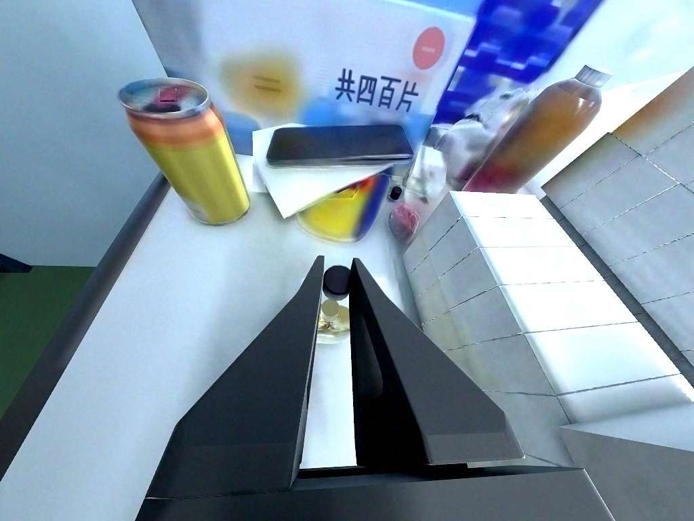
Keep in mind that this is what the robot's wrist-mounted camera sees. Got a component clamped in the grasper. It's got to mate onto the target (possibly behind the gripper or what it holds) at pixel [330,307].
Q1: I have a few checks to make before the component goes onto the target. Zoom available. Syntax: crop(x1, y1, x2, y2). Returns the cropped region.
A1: crop(290, 240, 390, 340)
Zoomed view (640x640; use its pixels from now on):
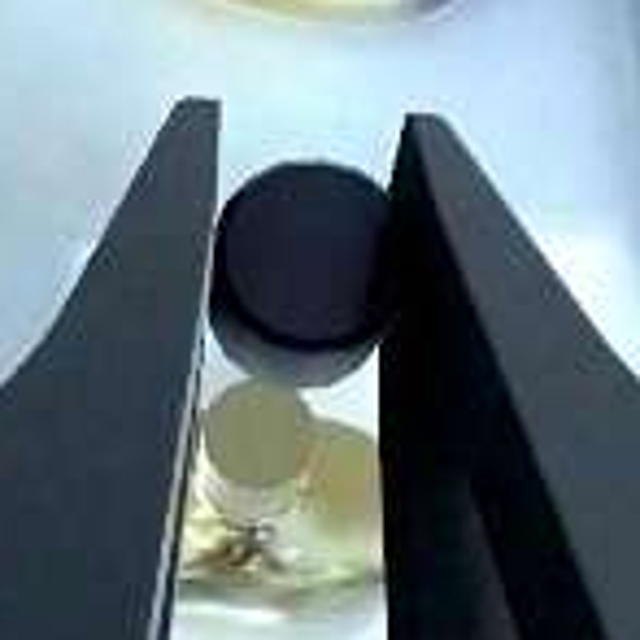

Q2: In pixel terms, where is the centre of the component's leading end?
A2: x=298, y=300

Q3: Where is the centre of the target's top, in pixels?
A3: x=259, y=432

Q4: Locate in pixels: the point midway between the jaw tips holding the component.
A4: x=305, y=157

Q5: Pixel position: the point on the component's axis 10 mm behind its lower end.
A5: x=310, y=265

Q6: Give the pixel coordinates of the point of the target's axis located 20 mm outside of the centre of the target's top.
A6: x=277, y=360

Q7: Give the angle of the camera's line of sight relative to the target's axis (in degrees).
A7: 18 degrees

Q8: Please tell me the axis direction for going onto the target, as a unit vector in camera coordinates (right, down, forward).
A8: [-0.15, 0.51, 0.85]

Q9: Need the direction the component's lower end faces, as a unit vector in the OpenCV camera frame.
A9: [-0.14, 0.38, 0.91]

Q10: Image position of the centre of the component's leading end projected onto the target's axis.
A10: x=287, y=319

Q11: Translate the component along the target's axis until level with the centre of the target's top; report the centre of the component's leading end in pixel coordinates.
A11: x=268, y=416

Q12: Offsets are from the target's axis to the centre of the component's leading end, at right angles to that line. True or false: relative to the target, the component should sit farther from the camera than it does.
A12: False

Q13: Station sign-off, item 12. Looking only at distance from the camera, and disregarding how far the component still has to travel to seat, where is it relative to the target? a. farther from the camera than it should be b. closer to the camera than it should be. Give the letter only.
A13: a

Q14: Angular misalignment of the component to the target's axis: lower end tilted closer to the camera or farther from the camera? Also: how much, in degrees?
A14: farther, 8 degrees

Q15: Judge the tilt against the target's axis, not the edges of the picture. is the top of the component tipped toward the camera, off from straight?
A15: yes
